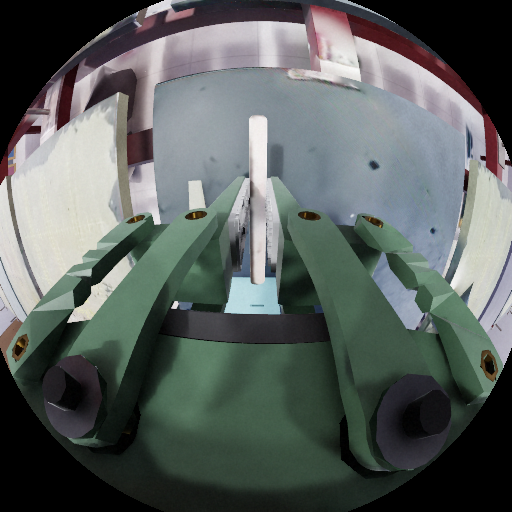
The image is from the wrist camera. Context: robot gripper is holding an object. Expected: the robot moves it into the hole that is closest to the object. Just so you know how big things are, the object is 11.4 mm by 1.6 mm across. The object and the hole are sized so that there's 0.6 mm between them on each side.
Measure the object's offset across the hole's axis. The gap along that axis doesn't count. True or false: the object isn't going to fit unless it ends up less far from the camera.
False
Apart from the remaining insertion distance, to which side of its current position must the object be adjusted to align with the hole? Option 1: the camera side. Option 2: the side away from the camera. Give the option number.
2
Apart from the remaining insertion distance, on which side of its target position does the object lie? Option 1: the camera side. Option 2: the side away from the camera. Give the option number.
1
